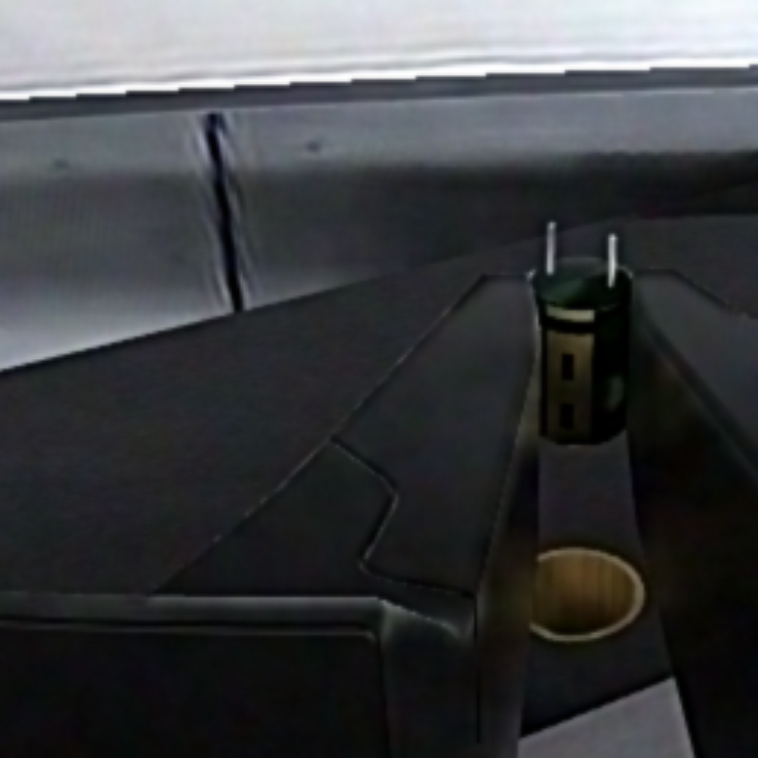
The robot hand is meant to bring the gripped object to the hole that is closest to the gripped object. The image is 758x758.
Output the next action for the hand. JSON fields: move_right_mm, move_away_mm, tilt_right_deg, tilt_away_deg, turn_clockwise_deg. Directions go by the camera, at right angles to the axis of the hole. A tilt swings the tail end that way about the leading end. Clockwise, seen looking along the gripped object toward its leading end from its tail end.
{"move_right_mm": 0.0, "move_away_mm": 4.5, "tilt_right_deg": 0, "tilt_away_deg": 0, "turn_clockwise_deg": 0}
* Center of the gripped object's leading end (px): [578, 421]
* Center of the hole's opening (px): [575, 593]
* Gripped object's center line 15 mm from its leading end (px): [581, 258]
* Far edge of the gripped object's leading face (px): [578, 393]
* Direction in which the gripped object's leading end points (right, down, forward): [0.02, 0.90, 0.43]
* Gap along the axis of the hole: 22.7 mm
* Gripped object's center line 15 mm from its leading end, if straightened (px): [580, 258]
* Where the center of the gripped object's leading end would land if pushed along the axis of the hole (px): [574, 625]
